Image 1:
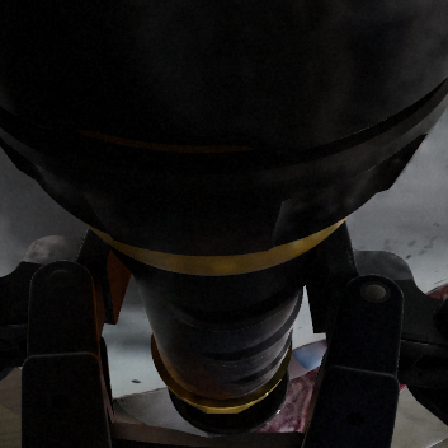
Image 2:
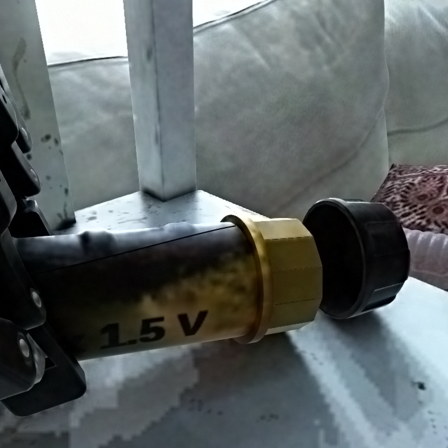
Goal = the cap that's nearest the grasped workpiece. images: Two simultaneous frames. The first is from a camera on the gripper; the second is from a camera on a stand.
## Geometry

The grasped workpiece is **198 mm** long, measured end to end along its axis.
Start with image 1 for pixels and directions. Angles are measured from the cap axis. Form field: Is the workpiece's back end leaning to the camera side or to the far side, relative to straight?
The back end leans 3.0° to the camera side.
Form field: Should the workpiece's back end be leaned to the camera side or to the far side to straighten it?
The back end should be leaned 3.0° to the far side.
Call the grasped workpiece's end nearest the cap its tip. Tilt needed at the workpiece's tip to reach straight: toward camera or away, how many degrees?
Toward, 3.0°
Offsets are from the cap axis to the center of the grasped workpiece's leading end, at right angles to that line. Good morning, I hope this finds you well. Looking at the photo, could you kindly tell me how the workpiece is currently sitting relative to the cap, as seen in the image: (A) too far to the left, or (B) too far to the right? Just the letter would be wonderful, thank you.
A
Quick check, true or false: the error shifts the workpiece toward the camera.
False
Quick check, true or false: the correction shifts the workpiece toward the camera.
True
